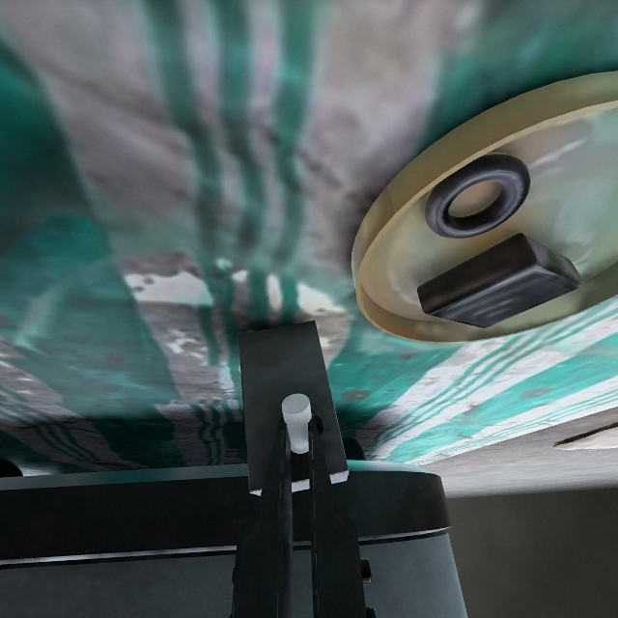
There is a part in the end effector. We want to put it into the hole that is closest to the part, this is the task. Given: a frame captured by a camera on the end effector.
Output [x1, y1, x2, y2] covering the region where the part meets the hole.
[260, 370, 390, 500]
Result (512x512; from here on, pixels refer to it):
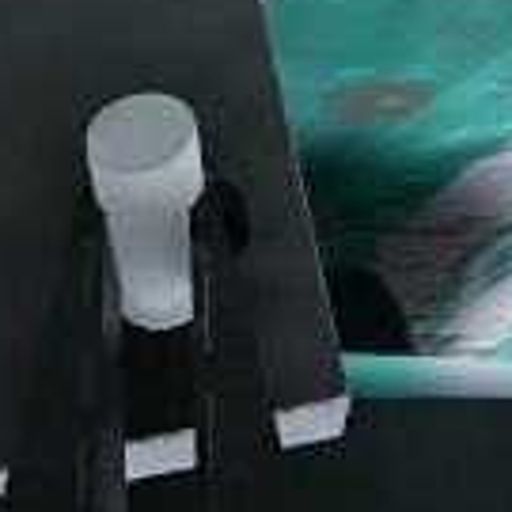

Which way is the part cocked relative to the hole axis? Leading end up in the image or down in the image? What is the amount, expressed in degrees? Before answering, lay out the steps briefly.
Leading end at (165, 289)
20 mm back along its center line: (131, 147)
If it were straight, that would be at (144, 242)
The difference has a component of 100.9 px up in the image
At about 12.26 px/mm, that's 100.9 / 12.26 = 8.2 mm
Its rear end leans asin(8.2 / 20) = 24° that way, so its leading end points down in the image
=> down, 24°

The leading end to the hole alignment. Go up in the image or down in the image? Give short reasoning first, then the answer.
Leading end at (165, 289), hole at (194, 222)
Gap along the axis ≈ 10.3 mm
Pushed straight in, it lands at (174, 308)
Its miss has a component of 85.2 px down in the image
Scale that way ≈ 10.26 px/mm
Offset = 85.2 / 10.26 = 8.3 mm
=> up

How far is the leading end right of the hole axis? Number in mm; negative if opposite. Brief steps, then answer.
Leading end at (165, 289), hole at (194, 222)
Gap along the axis ≈ 10.3 mm
Pushed straight in, it lands at (174, 308)
Its miss has a component of 19.4 px left
Scale that way ≈ 9.72 px/mm
Offset = 19.4 / 9.72 = 2.0 mm
=> -2.0

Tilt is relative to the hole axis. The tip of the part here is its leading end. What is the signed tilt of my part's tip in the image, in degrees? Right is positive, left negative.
4°

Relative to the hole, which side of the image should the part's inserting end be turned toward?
Left
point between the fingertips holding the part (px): (151, 170)
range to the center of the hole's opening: 14.3 cm
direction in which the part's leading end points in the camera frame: [0.14, 0.83, 0.54]
